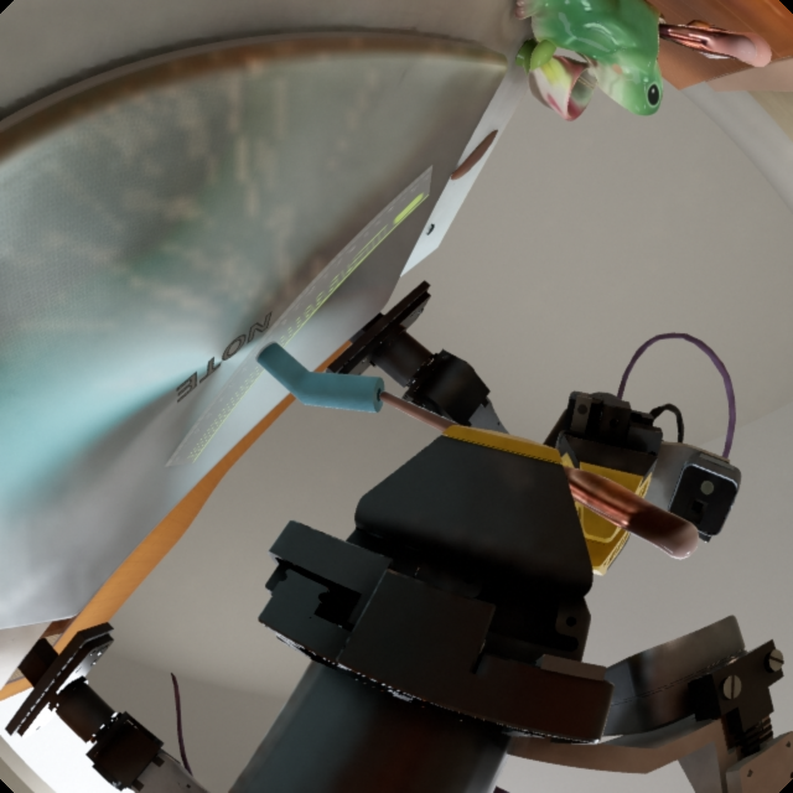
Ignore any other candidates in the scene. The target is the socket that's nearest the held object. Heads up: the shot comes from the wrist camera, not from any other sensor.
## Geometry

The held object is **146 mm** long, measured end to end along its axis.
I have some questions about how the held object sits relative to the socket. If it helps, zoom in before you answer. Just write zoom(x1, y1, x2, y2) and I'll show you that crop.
zoom(350, 330, 480, 460)
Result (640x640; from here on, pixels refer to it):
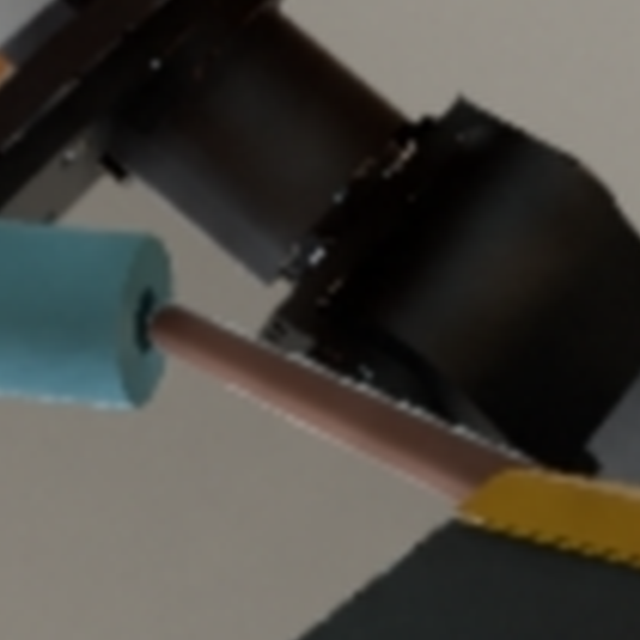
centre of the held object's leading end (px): (153, 319)
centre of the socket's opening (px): (146, 321)
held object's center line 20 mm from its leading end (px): (324, 407)
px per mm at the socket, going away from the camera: 3.4
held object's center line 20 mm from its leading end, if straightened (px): (363, 338)
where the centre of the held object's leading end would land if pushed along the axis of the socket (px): (140, 317)
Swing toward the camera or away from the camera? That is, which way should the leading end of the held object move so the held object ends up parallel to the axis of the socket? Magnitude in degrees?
17° toward
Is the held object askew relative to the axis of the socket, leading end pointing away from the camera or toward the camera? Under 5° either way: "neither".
away
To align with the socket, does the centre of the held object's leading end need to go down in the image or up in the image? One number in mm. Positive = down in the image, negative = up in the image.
0.3
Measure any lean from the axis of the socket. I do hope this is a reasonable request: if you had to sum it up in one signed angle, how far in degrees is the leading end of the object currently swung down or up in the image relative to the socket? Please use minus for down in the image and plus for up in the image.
+18°
